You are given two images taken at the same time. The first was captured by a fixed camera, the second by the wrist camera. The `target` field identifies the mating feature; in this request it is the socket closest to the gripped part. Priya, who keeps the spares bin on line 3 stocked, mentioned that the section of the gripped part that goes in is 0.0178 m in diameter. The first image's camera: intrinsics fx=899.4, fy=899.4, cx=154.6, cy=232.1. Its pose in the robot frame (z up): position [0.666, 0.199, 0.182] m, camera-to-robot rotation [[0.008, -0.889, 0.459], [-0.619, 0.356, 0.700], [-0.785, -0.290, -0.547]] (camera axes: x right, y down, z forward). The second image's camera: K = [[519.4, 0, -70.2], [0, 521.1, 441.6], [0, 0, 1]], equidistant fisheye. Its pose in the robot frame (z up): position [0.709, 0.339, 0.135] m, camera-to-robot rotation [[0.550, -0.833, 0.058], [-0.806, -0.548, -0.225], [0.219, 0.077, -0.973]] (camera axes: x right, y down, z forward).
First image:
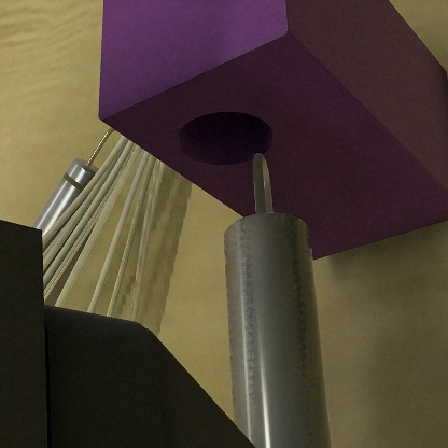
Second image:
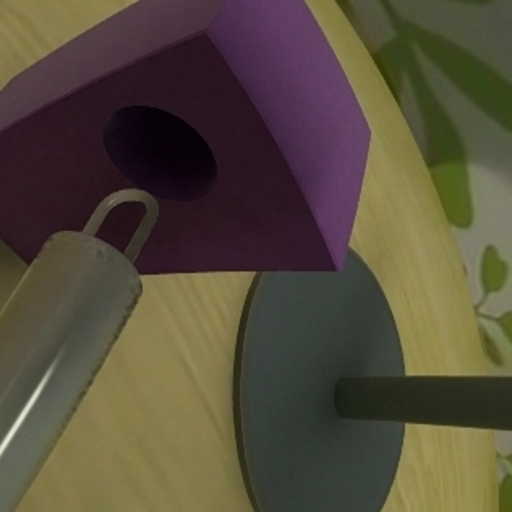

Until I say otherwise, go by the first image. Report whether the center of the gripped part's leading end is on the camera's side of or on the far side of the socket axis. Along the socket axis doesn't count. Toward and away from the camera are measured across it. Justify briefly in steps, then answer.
The first image: leading end at x=260, y=157, socket at x=225, y=139
The second image: leading end at x=138, y=191, socket at x=158, y=155
Let g be the gap along the axis, d the offset away from the first image's camera, and s the offset to the right in the first image
s ≈ 7.4 mm
In the first image it looks 4.1 mm out along the axis: 0.84 g + 0.55 d - 0.01 s = 4.1
In the second image it looks 0.2 mm across the axis (right is positive): -0.89 d + 0.45 s = 0.2
Solving: g = 2.7 mm, d = 3.5 mm
Final answer: far side
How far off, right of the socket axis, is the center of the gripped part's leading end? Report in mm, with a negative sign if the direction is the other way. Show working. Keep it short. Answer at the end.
Leading end at x=260, y=157, socket at x=225, y=139
Gap along the axis ≈ 2.6 mm
Pushed straight in, it lands at x=259, y=146
Its miss has a component of 34.4 px right
Scale that way ≈ 4.63 px/mm
Offset = 34.4 / 4.63 = 7.4 mm
Final answer: 7.4
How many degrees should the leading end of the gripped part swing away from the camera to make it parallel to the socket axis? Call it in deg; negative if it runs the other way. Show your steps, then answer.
Leading end at x=260, y=157
50 mm back along its center line: x=277, y=378
If it were straight, that would be at x=272, y=379
The difference has a component of 0.8 px towards the camera
At about 1.64 px/mm, that's 0.8 / 1.64 = 0.5 mm
Its back end leans asin(0.5 / 50) = 1° that way, so its leading end points away from the camera
Final answer: -1
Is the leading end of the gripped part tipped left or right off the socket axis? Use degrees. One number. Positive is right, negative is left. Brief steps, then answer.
Leading end at x=260, y=157
50 mm back along its center line: x=277, y=378
If it were straight, that would be at x=272, y=379
The difference has a component of 5.5 px right
At about 5.28 px/mm, that's 5.5 / 5.28 = 1.0 mm
Its back end leans asin(1.0 / 50) = 1° that way, so its leading end points left
Final answer: -1
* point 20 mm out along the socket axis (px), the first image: x=227, y=221
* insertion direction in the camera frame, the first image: [0.01, -0.89, 0.46]
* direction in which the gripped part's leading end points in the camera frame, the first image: [-0.01, -0.88, 0.47]
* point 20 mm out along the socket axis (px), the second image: x=110, y=236
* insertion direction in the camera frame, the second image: [0.55, -0.83, 0.06]
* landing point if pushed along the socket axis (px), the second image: x=144, y=181
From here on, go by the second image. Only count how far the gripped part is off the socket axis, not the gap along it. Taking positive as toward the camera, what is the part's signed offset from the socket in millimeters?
-8.2 mm
